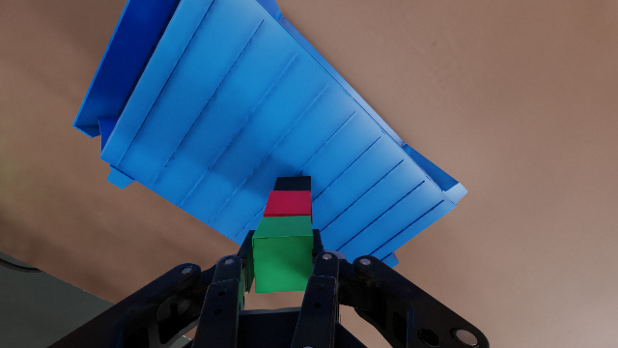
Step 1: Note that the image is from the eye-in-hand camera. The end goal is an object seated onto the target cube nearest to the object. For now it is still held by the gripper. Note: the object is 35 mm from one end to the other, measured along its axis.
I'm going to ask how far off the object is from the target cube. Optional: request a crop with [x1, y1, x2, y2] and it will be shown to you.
[220, 210, 340, 330]
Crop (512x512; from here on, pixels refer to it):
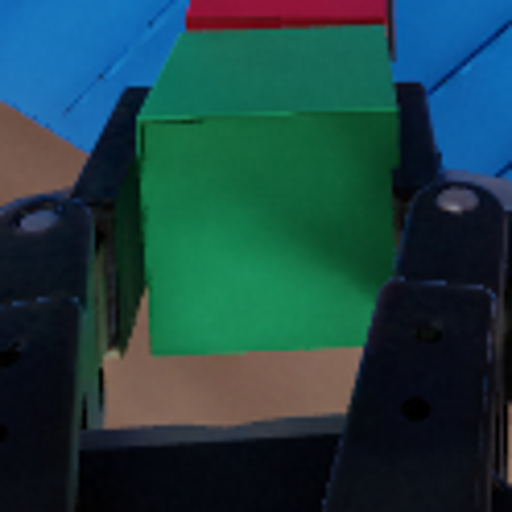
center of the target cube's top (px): [289, 98]
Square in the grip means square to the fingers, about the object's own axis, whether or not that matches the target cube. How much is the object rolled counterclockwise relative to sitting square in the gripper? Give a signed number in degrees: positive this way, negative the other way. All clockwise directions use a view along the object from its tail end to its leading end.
-1
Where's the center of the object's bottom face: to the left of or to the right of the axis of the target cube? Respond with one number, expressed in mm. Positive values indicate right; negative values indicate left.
0
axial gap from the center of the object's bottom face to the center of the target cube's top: 7 mm
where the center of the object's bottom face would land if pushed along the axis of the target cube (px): [289, 98]
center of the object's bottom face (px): [286, 124]
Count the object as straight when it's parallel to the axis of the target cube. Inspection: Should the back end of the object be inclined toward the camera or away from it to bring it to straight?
The back end should be inclined 17° away from the camera.
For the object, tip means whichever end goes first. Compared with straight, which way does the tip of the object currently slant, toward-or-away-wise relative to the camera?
Away from the camera
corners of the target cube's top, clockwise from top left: [182, 17], [387, 17], [387, 173], [199, 173]
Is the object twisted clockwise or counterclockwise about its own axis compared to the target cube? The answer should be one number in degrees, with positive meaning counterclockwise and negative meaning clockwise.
1
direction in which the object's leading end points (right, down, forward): [-0.04, -0.14, 0.99]
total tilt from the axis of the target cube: 17°
